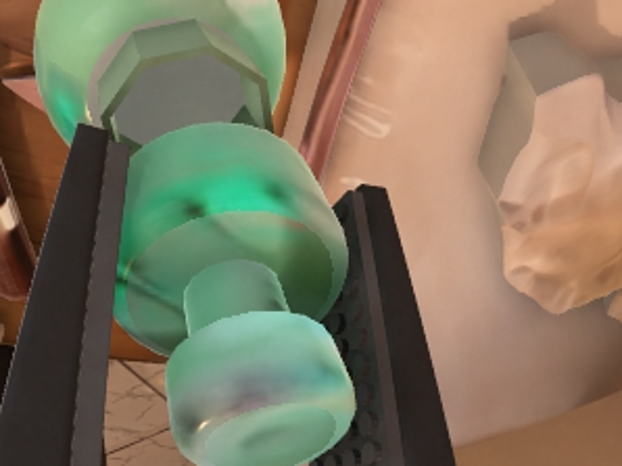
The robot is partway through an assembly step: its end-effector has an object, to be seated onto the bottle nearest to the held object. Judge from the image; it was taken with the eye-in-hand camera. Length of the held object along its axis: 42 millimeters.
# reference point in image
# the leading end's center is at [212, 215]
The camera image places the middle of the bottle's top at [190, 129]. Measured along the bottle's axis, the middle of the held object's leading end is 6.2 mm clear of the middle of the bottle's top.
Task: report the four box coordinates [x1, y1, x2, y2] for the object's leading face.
[104, 120, 316, 292]
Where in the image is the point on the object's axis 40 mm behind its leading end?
[266, 425]
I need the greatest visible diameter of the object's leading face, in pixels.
214 px
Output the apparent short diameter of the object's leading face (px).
169 px
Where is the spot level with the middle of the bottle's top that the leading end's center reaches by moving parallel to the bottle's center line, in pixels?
[204, 194]
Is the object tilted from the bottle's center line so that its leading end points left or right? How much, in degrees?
right, 4°
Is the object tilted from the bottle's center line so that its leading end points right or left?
right
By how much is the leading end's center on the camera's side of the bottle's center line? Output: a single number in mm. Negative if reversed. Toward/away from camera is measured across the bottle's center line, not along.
-12.4
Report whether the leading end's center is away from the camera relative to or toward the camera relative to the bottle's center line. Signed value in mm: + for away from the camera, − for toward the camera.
12.4
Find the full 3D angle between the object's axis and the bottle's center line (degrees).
4°
